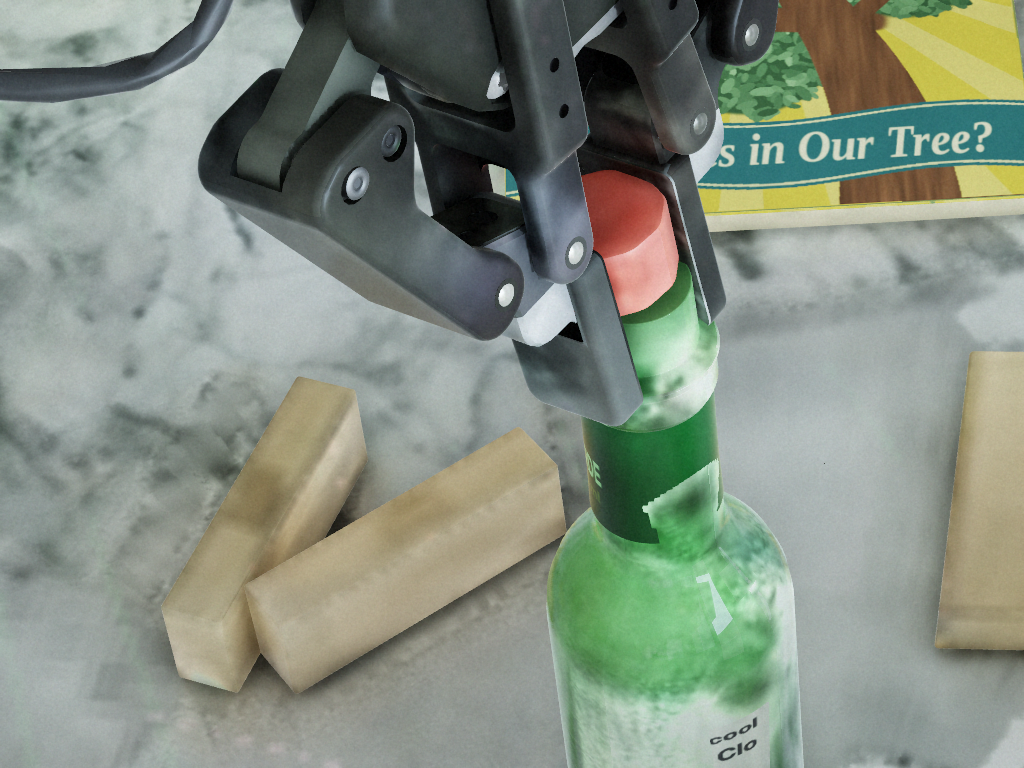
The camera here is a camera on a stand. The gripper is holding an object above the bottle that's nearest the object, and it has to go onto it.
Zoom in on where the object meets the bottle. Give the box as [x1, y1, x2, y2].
[420, 130, 710, 420]
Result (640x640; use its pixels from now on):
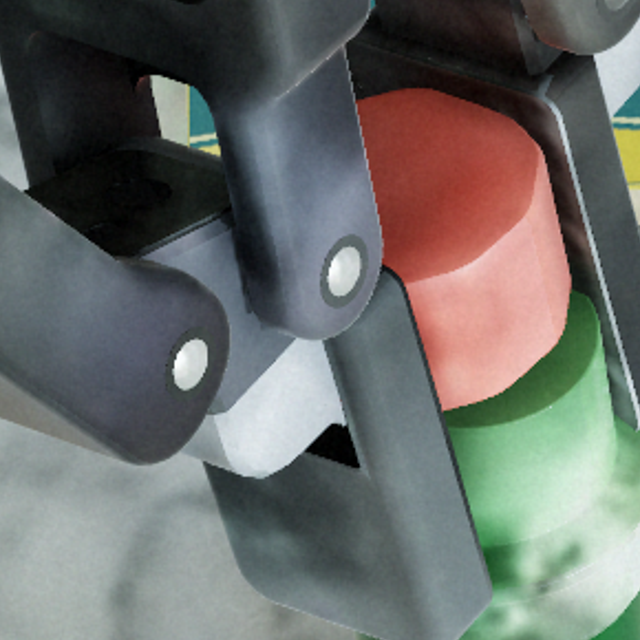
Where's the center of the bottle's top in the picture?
(472, 337)
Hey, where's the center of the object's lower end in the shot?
(425, 316)
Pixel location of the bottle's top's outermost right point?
(600, 323)
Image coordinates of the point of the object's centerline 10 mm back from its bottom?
(405, 225)
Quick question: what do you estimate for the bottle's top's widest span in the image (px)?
255
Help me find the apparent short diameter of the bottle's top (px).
181
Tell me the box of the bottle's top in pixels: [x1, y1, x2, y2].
[345, 247, 599, 429]
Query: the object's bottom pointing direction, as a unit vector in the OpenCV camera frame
[0.18, 0.70, 0.69]
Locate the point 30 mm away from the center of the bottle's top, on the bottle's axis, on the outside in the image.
(444, 67)
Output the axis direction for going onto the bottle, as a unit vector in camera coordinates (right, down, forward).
[0.10, 0.67, 0.73]
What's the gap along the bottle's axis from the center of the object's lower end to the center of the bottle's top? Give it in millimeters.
2.4 mm
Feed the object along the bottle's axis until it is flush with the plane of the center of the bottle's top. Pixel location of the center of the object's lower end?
(427, 337)
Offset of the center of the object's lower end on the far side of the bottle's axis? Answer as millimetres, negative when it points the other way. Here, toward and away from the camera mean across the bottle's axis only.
0.5
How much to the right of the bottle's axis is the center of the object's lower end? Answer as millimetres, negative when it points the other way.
-3.6
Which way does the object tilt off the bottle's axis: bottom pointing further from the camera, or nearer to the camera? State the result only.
nearer
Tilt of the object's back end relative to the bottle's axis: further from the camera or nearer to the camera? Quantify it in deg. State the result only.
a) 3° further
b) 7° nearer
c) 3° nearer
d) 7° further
a
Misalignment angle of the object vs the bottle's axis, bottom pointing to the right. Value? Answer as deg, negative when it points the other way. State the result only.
5
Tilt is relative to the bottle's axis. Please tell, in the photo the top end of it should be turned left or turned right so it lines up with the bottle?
right
